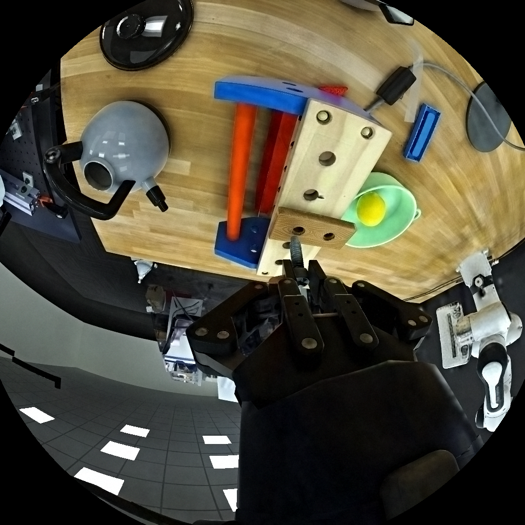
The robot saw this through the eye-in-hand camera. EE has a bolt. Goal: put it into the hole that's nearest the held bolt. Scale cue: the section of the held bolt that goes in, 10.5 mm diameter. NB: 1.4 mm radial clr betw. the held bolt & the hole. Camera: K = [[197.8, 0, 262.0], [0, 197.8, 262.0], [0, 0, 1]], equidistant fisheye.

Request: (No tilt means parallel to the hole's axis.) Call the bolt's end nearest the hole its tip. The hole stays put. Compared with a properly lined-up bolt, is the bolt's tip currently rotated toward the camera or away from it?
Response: The tip is rotated 6.3° away from the camera.

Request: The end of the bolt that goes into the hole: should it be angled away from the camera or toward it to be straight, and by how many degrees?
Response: Toward the camera, 6.3°

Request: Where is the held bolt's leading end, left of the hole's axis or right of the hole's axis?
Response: left

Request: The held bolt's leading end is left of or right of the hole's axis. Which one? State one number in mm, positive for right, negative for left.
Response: -5.0

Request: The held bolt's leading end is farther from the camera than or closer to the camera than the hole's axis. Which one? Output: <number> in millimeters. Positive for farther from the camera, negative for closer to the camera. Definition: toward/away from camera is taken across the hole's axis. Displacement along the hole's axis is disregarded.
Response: 2.0

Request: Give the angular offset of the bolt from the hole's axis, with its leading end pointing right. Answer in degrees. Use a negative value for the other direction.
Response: -0.7

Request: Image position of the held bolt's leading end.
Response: (294, 238)

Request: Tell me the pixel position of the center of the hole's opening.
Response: (298, 231)

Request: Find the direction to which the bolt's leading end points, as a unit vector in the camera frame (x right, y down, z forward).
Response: [0.01, -0.80, 0.60]

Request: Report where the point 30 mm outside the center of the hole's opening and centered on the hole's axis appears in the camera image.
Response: (301, 256)

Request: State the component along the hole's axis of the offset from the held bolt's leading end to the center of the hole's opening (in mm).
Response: 6.9 mm

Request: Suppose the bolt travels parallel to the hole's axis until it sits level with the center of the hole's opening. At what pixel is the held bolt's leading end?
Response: (293, 233)

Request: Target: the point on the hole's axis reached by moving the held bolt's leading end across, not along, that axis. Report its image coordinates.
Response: (299, 236)
